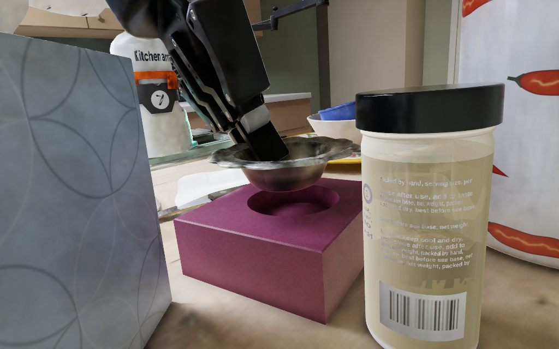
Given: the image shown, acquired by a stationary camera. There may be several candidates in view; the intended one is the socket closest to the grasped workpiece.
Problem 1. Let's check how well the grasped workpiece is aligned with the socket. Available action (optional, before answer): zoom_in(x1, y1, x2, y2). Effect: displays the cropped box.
zoom_in(190, 70, 390, 270)
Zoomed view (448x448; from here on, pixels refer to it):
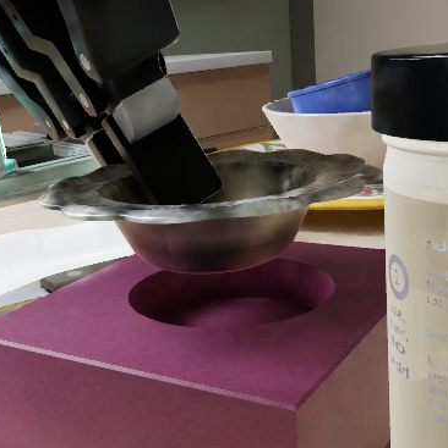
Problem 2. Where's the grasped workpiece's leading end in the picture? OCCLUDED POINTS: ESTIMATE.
[215, 255]
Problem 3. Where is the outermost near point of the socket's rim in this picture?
[234, 327]
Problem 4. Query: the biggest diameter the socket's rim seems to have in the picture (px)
206
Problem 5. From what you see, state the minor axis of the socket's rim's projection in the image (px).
70
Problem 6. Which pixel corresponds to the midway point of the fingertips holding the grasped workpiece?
[182, 210]
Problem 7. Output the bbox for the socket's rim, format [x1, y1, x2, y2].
[128, 256, 334, 327]
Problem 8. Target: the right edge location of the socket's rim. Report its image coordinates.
[333, 280]
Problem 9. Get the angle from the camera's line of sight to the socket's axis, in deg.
70
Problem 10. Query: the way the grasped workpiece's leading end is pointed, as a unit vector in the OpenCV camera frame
[0.08, 0.96, 0.25]
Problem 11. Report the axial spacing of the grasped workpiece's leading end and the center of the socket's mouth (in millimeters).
11.5
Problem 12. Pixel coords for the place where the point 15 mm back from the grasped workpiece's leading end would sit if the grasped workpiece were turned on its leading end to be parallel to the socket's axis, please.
[211, 205]
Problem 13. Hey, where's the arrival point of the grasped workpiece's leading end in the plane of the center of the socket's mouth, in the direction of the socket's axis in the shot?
[217, 293]
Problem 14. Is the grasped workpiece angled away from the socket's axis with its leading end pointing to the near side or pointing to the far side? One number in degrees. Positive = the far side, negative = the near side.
-1
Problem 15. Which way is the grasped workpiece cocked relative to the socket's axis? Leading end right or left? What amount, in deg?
0°
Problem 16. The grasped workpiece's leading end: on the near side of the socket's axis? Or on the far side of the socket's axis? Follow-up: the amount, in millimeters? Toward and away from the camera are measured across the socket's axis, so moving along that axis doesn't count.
4.0 mm to the near side
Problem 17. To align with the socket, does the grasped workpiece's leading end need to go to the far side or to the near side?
Far side
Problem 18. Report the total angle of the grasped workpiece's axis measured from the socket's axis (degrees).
1
